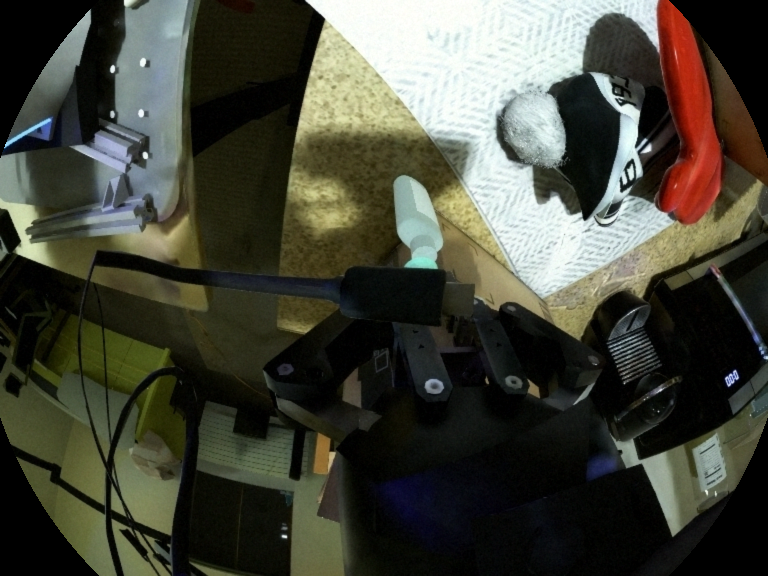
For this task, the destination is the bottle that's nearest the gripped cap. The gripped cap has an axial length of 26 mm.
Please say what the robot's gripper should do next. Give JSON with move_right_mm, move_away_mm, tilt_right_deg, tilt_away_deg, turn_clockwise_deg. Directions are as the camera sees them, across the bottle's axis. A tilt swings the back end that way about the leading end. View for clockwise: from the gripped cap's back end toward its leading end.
{"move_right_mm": 4.3, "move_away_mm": 0.1, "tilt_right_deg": 0, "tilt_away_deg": -1, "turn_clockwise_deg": 0}
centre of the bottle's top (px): (424, 256)
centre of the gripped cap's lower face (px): (420, 270)
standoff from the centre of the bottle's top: 1.27 cm
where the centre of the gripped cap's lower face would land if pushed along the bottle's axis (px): (418, 257)
